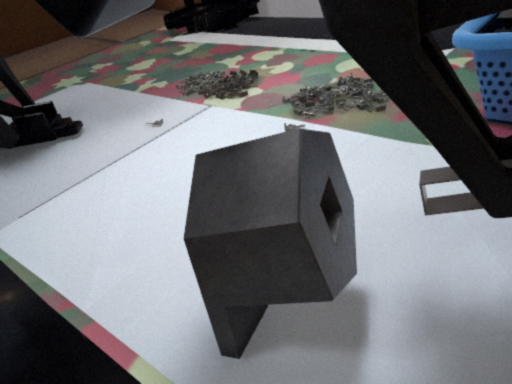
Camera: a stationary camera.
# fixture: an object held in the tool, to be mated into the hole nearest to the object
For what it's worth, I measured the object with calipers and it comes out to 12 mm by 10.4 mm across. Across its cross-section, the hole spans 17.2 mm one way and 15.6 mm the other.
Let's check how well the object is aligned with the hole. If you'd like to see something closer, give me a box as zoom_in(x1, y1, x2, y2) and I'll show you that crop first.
zoom_in(230, 80, 460, 310)
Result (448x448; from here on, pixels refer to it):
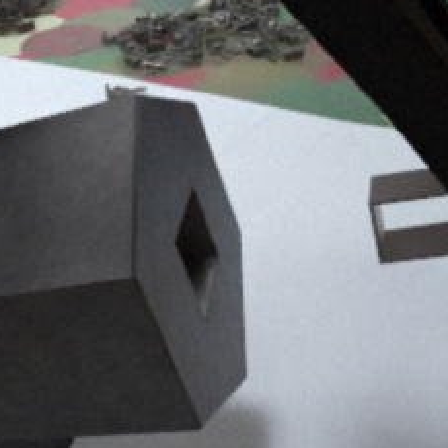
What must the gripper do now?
Twist the object 13 deg anticlockwise, as seen from its tail end. Move the object 0.0045 m nearer to the camera. Then push it straight in.
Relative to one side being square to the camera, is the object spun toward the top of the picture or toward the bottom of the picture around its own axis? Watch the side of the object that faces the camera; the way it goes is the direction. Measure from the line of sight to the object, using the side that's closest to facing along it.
down
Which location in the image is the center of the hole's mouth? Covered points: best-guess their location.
[198, 250]
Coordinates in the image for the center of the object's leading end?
[374, 219]
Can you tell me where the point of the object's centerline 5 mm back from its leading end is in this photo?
[408, 214]
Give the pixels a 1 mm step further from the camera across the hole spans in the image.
1.8
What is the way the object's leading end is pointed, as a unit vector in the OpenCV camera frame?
[-0.89, 0.14, 0.44]
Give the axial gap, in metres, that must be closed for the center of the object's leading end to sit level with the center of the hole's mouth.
0.0281 m
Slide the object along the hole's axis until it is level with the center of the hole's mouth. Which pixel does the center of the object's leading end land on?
[205, 245]
